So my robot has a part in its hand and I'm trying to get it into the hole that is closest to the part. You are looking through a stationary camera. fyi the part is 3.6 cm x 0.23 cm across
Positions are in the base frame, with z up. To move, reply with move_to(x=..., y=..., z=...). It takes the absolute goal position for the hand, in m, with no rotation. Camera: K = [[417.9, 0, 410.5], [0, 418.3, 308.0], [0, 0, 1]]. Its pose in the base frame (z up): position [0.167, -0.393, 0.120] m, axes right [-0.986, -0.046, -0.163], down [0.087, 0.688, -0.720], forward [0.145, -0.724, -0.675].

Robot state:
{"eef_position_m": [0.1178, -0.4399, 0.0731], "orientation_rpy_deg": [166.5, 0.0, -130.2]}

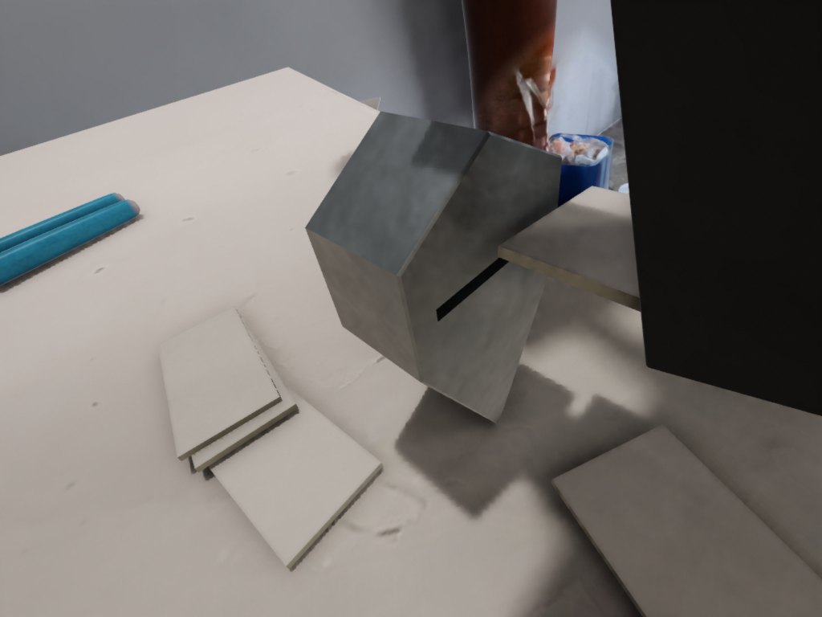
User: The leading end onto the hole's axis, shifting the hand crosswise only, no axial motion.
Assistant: move_to(x=0.1257, y=-0.4313, z=0.0649)
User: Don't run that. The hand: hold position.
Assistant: move_to(x=0.1178, y=-0.4399, z=0.0731)
